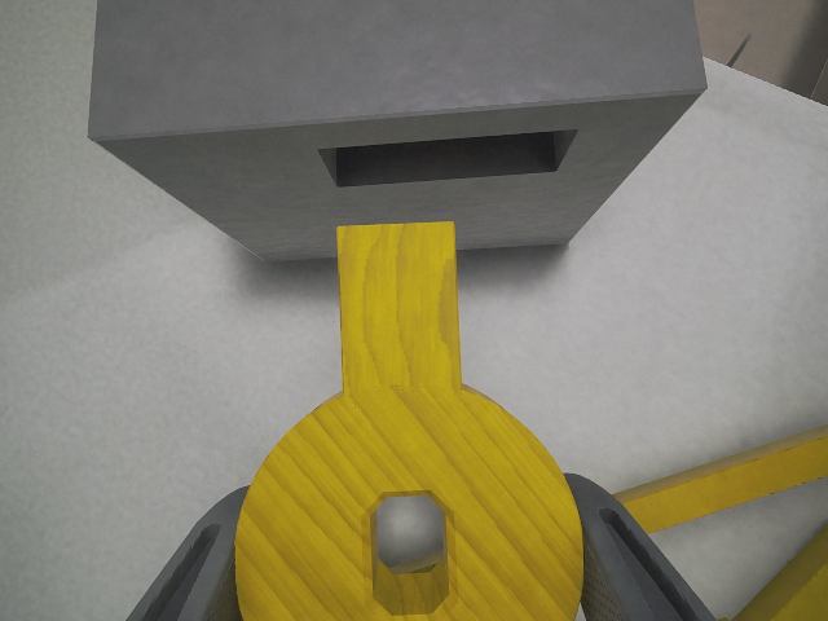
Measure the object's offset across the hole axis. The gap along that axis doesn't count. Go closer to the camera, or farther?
Farther.
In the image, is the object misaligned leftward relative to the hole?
Yes
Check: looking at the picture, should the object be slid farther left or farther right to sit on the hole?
Farther right
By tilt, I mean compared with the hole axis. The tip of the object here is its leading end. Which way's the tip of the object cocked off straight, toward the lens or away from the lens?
Toward
